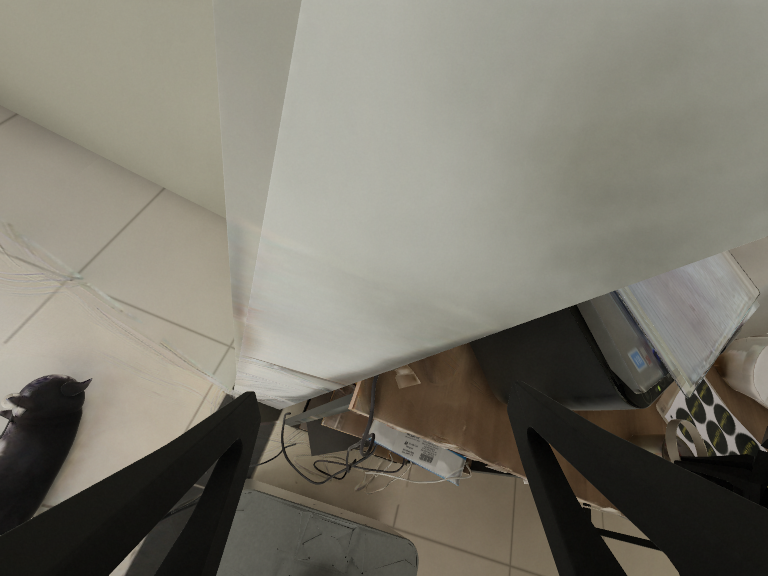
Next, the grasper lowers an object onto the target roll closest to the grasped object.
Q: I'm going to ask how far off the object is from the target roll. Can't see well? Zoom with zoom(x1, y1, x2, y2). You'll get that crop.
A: zoom(578, 370, 768, 560)
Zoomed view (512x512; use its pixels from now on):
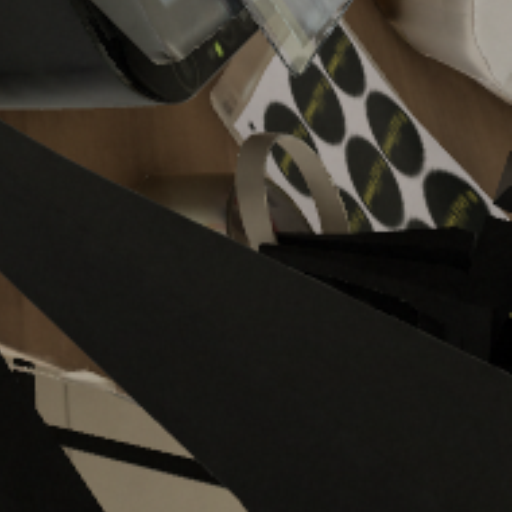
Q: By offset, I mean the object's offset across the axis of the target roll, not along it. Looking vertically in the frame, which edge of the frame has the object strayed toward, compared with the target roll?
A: The top edge
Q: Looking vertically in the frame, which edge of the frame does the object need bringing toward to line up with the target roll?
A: The bottom edge
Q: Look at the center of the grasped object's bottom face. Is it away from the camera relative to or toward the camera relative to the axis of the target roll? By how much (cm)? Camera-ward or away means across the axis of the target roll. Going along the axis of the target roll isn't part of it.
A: Can't tell exactly from this view: somewhere between 0.50 cm toward and 0.60 cm away. A closer look or another angle would help.
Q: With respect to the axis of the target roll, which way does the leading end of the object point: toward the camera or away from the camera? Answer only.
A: Toward
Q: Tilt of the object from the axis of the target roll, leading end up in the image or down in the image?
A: Up
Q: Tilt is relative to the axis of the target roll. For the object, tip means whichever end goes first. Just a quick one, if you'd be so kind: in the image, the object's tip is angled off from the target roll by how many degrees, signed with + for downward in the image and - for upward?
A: -5°
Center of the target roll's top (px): (282, 261)
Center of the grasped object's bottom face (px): (281, 213)
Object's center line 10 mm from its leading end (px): (303, 216)
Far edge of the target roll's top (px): (328, 263)
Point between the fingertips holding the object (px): (262, 250)
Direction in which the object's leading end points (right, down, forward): [-0.43, 0.30, 0.85]
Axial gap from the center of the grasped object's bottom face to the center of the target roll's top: 0.50 cm
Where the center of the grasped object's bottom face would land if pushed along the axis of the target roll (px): (270, 213)
